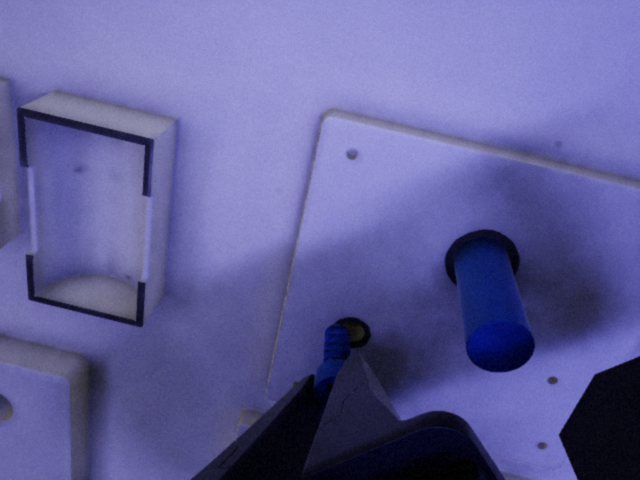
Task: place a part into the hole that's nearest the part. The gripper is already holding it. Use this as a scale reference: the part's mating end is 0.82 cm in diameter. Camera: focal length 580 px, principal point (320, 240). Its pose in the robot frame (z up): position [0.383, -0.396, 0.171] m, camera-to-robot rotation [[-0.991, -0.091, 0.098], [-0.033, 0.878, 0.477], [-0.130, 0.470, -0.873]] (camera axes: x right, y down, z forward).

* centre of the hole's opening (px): (351, 332)
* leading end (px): (337, 334)
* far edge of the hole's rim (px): (349, 343)
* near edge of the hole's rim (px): (353, 322)
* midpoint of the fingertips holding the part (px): (341, 372)
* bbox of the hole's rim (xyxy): [338, 322, 364, 343]
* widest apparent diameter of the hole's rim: 26 px
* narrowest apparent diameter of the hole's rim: 21 px
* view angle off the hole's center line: 37 degrees
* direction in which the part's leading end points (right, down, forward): [0.04, -0.46, 0.89]
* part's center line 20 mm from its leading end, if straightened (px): (330, 375)
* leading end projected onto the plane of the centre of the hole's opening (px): (338, 328)
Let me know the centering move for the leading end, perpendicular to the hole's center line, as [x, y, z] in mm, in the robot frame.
[-4.5, 1.4, 0.0]
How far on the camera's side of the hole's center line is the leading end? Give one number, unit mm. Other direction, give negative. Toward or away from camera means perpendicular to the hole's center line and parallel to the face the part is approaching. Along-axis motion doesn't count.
1
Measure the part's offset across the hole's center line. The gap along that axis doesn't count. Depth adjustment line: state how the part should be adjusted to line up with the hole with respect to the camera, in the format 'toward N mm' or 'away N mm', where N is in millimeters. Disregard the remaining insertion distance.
away 1 mm
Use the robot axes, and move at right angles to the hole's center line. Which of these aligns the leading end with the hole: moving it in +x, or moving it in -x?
-x
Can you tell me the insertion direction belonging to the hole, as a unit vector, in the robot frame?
[0.00, 0.00, -1.00]
